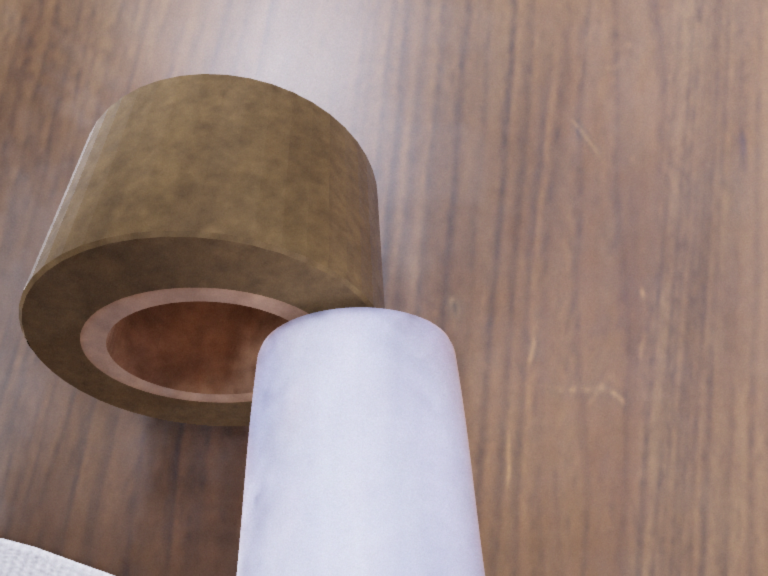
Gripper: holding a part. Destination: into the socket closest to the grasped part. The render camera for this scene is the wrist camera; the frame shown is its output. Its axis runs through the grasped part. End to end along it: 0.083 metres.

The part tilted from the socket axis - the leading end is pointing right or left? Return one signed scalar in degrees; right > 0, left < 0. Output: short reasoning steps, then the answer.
Leading end at (357, 353)
30 mm back along its center line: (360, 525)
If it were straight, that would be at (361, 526)
The difference has a component of 1.0 px left
At about 6.68 px/mm, that's 1.0 / 6.68 = 0.1 mm
Its back end leans asin(0.1 / 30) = 0° that way
=> 0

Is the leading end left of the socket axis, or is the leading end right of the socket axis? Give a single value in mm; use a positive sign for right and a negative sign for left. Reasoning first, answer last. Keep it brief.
Leading end at (357, 353), socket at (213, 353)
Gap along the axis ≈ 0.4 mm
Pushed straight in, it lands at (357, 351)
Its miss has a component of 142.7 px right
Scale that way ≈ 5.65 px/mm
Offset = 142.7 / 5.65 = 25.3 mm
=> 25.3

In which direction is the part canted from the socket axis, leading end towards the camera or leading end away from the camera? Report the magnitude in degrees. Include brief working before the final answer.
If it were straight, the part would be seen about 58° from end-on
It's seen about 58° from end-on
Its back end leans 58 - 58 = 0°
=> 0 degrees
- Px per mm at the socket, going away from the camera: 3.0
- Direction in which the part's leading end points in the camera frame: [-0.05, -0.78, 0.62]
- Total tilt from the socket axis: 1 degree
